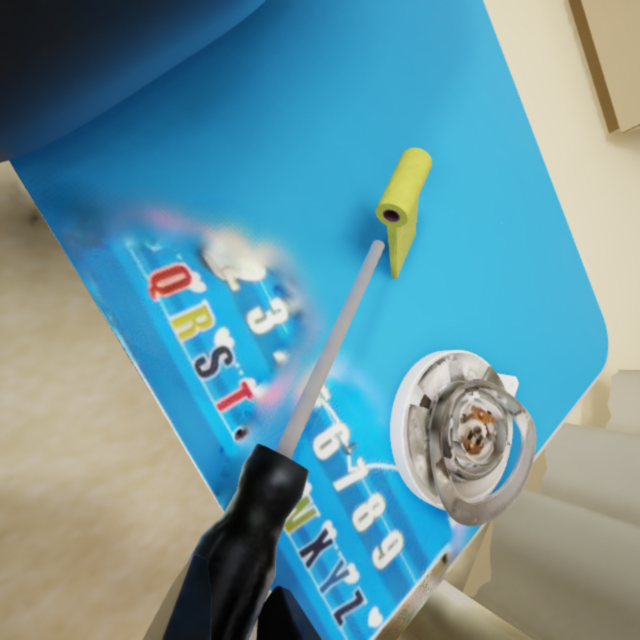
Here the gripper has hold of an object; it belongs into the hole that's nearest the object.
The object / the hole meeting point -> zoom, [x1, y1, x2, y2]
[300, 170, 450, 320]
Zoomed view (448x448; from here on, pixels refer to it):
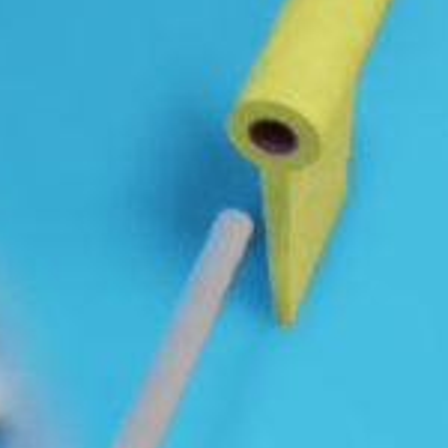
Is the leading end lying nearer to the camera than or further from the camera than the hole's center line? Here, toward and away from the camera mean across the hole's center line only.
nearer
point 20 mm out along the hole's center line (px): (231, 227)
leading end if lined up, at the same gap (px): (226, 237)
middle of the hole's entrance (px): (272, 136)
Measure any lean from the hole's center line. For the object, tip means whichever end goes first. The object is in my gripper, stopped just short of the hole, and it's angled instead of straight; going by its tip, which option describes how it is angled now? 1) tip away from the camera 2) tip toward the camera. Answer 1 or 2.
1
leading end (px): (235, 221)
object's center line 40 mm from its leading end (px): (149, 412)
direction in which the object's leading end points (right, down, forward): [0.39, -0.80, 0.46]
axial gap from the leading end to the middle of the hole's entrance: 22.3 mm
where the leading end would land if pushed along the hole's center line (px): (282, 118)
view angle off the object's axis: 47 deg
